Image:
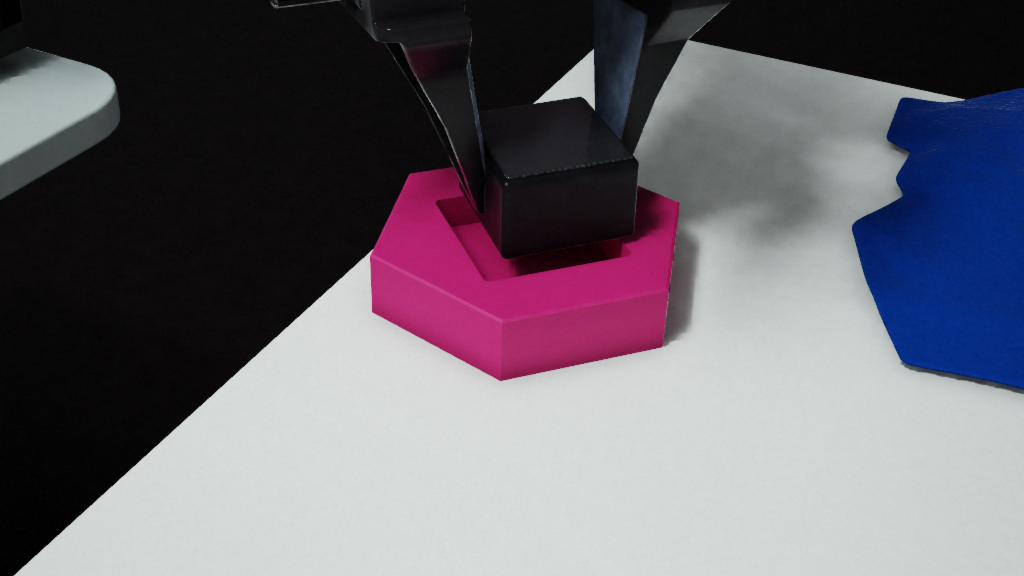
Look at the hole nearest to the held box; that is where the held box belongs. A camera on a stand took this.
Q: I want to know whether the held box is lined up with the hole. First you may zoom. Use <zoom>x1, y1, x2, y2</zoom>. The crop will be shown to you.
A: <zoom>300, 0, 740, 440</zoom>
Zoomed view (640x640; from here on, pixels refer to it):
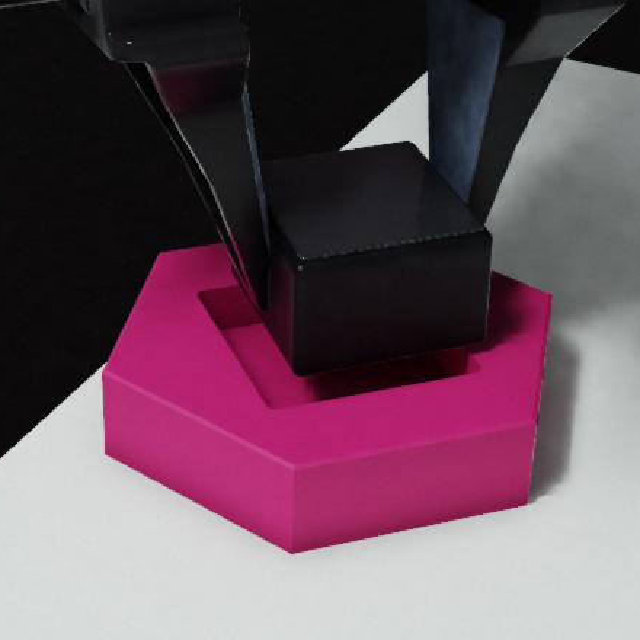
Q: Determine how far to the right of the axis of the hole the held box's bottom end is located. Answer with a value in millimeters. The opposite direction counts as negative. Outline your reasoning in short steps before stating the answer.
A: Bottom at (355, 309), hole at (335, 330)
Gap along the axis ≈ 2.0 mm
Pushed straight in, it lands at (354, 316)
Its miss has a component of 18.5 px to the right
Scale that way ≈ 4.15 px/mm
Offset = 18.5 / 4.15 = 4.5 mm
So: 4.5
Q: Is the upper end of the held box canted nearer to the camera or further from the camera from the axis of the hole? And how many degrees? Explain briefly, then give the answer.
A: If it were straight, the held box would be seen about 59° from end-on
It's seen about 58° from end-on
Its upper end leans 59 - 58 = 1° nearer to the camera, so its bottom points further from the camera
So: nearer, 1°
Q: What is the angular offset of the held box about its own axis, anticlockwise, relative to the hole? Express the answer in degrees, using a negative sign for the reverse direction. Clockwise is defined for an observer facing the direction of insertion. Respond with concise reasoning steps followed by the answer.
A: Across its bottom, its midline runs from (261, 325) to (446, 292)
Matched to the hole, that would run from (261, 326) to (446, 292)
So it's rolled about 1° clockwise
So: -1
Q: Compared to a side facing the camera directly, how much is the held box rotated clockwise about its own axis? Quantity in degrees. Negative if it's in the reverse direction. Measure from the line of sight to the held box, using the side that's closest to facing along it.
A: -21
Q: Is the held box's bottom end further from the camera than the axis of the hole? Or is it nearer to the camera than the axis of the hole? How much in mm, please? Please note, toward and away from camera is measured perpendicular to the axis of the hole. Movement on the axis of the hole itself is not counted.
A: further, 7.1 mm
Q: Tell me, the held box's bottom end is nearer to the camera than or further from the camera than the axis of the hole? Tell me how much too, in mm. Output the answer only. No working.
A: further, 7.1 mm
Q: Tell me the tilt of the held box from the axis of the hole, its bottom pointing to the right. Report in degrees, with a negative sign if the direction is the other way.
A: 1
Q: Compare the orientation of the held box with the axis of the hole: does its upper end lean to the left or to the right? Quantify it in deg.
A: left, 1°
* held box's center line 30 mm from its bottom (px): (358, 199)
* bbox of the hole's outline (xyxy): [195, 259, 484, 410]
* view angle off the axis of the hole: 59°
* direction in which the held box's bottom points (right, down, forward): [-0.01, 0.82, 0.58]
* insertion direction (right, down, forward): [-0.03, 0.83, 0.56]
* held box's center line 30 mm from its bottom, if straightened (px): (360, 198)
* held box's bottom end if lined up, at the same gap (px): (336, 323)
